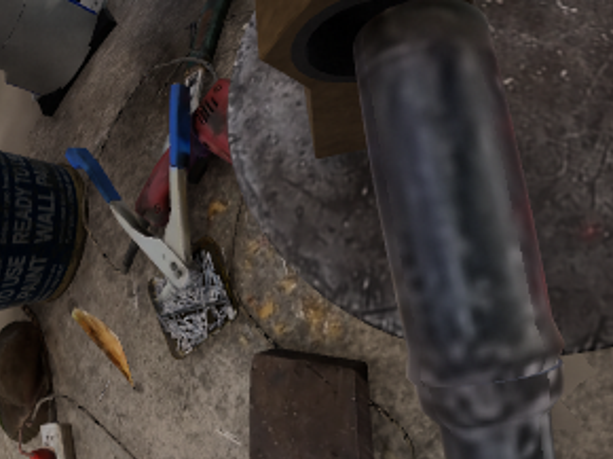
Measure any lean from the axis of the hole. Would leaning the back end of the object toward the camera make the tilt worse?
Yes
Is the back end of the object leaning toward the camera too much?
Yes
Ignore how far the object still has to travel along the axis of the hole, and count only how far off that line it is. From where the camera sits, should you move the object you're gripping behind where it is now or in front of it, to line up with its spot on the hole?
In front
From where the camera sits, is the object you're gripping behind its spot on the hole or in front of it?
Behind
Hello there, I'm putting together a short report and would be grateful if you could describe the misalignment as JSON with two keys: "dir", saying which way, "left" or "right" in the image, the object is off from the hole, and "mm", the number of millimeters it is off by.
{"dir": "right", "mm": 9}
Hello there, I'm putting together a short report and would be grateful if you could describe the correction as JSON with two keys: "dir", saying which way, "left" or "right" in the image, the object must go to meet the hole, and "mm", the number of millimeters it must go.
{"dir": "left", "mm": 9}
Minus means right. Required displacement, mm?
9 mm
